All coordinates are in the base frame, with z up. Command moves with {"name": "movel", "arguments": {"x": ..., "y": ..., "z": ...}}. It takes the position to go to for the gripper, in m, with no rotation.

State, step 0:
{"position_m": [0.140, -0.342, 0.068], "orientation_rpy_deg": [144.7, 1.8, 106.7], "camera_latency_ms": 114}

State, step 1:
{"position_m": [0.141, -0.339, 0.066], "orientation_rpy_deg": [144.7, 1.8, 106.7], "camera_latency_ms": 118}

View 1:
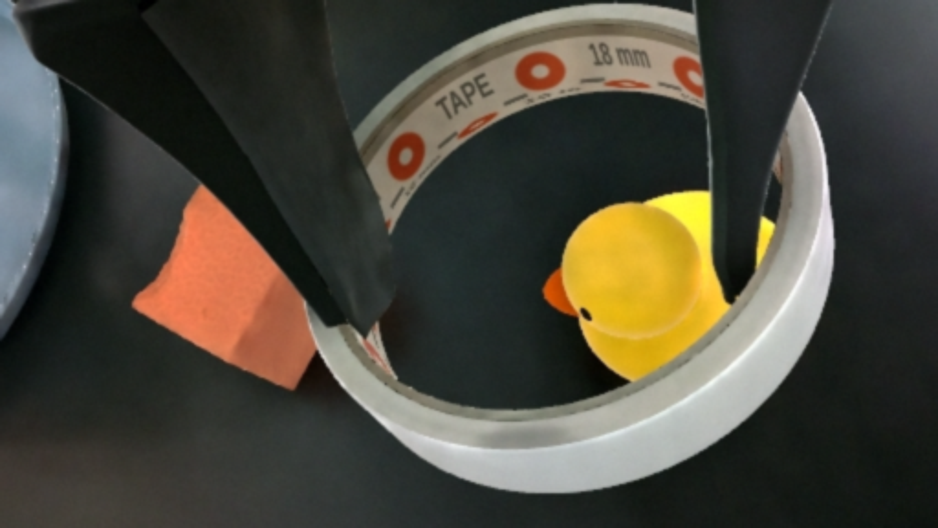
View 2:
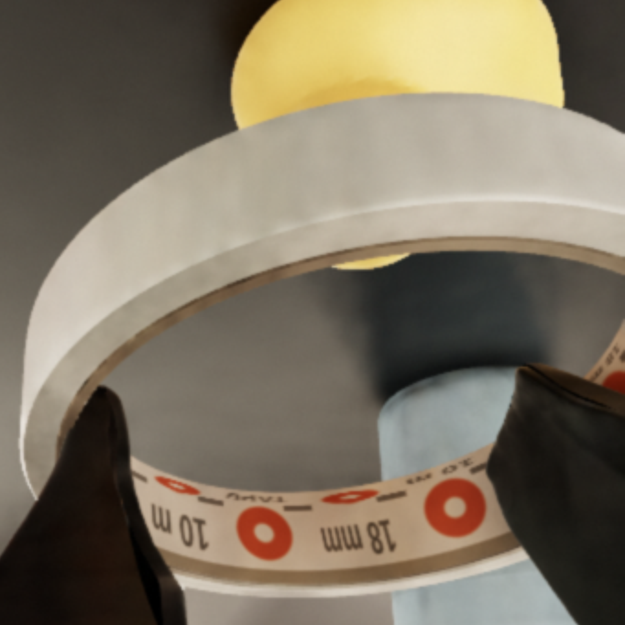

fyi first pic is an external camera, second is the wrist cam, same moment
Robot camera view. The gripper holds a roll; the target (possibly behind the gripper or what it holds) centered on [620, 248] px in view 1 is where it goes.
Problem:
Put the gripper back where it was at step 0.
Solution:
{"name": "movel", "arguments": {"x": 0.140, "y": -0.342, "z": 0.068}}
